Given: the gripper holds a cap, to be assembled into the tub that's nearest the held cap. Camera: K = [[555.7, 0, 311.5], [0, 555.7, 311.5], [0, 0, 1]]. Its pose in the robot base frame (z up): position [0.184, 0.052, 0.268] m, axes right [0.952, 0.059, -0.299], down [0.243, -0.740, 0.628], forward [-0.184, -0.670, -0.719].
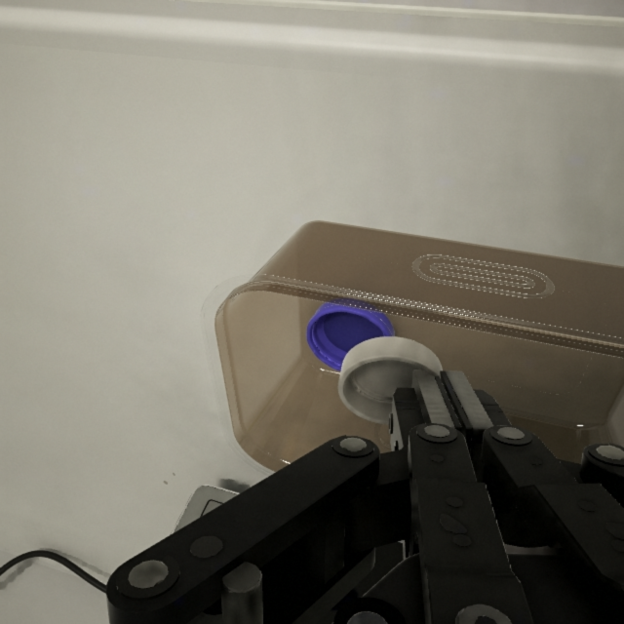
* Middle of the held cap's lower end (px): (391, 371)
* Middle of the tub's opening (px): (436, 436)
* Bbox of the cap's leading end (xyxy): [342, 335, 442, 403]
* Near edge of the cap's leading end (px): (397, 335)
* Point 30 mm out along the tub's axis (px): (423, 512)
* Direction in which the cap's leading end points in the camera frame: [0.14, -0.67, 0.73]
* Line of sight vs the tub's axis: 52°
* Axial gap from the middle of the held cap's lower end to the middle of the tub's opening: 7.9 mm
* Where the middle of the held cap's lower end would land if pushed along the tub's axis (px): (396, 353)
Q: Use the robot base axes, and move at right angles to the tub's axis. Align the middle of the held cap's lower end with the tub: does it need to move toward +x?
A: Yes
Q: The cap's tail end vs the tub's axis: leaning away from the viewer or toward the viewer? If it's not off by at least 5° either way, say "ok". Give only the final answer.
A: ok
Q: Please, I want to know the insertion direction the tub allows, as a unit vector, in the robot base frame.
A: [0.00, 0.00, -1.00]
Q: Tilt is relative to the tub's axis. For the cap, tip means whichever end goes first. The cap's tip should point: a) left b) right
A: b
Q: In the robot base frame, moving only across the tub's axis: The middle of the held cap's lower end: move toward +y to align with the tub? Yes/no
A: No
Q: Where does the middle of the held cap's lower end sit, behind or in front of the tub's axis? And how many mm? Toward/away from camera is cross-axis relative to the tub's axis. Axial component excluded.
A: In front, 35.7 mm
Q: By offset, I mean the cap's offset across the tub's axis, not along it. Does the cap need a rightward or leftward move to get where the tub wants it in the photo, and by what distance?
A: Rightward, 18.5 mm
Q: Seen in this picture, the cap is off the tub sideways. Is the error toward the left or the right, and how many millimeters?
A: Toward the left, 18.5 mm
